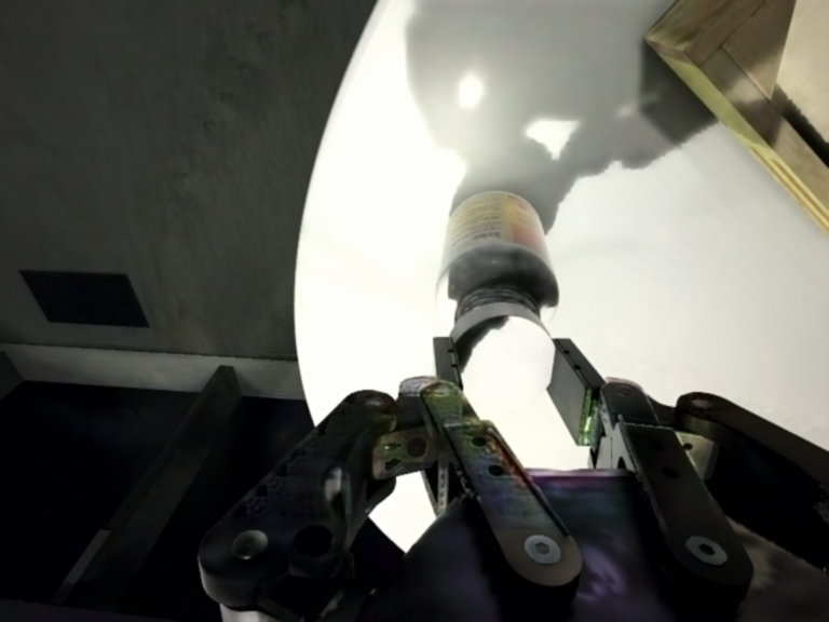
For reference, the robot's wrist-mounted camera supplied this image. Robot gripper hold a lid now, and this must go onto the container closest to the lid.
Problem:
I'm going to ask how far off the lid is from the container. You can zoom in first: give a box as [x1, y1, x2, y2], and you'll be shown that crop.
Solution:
[390, 200, 560, 370]
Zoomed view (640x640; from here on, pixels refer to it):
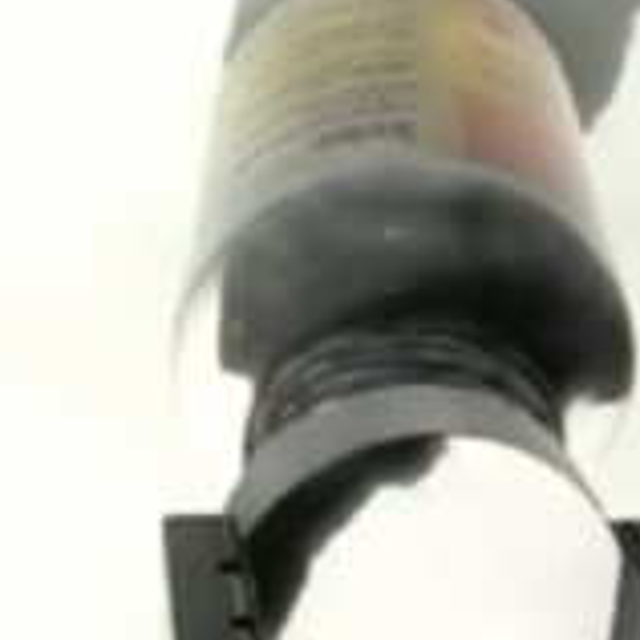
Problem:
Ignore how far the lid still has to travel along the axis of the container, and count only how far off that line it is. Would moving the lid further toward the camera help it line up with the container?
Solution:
No
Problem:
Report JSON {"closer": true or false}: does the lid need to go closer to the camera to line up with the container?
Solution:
{"closer": false}
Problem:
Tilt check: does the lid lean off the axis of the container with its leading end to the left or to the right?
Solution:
left
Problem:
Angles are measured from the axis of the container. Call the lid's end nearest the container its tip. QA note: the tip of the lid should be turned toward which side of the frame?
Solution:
Right
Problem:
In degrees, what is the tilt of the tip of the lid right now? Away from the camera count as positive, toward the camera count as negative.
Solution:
+12°
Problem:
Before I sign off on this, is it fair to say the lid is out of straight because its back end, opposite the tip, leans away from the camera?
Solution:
No
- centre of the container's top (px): (403,515)
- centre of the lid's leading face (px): (404,566)
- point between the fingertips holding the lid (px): (410,606)
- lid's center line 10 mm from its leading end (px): (422,614)
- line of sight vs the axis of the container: 39°
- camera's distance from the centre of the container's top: 19.0 cm
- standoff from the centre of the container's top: 14.2 mm
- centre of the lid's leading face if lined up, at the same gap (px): (407,601)
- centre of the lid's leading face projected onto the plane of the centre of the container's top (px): (400,481)
